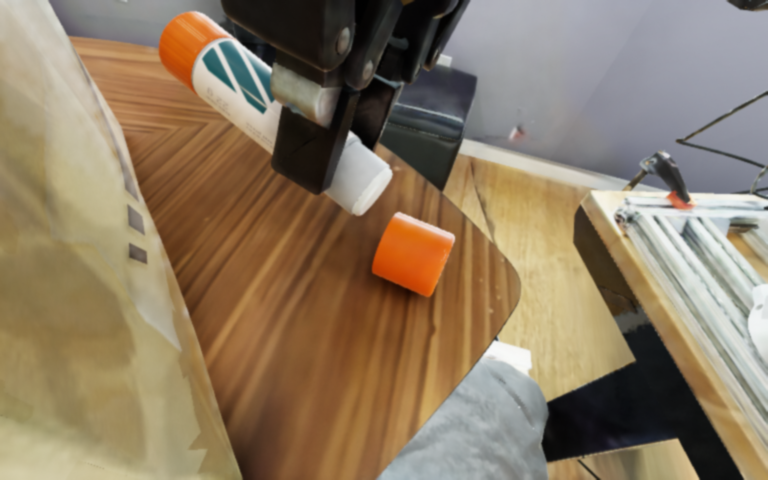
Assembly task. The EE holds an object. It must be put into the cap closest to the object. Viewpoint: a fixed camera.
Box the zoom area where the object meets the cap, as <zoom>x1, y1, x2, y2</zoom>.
<zoom>120, 0, 450, 330</zoom>
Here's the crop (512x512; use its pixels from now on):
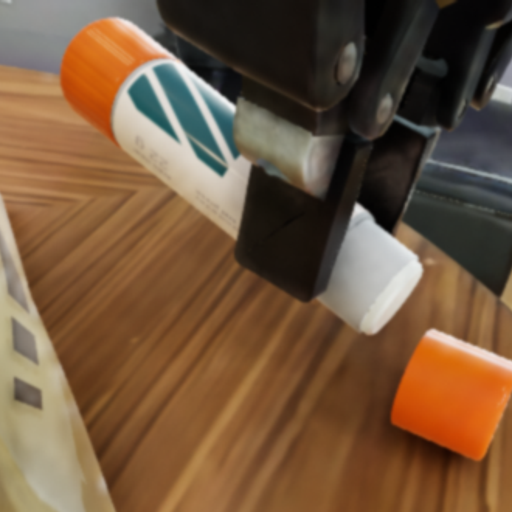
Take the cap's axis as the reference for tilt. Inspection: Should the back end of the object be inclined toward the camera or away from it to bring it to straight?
The back end should be inclined 8° away from the camera.
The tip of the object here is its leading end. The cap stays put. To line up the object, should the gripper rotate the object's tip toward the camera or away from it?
Rotate the tip 8° toward the camera.
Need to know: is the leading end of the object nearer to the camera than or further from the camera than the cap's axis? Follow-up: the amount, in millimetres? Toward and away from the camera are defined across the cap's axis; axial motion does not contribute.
Hard to tell from this view: probably between 9.0 mm nearer and 2.0 mm further. I'd look again from closer, or from another side.
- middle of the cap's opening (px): (412,376)
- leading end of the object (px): (398,303)
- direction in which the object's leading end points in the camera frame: [0.78, 0.62, -0.02]
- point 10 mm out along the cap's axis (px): (379,362)
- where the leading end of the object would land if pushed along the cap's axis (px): (433,317)
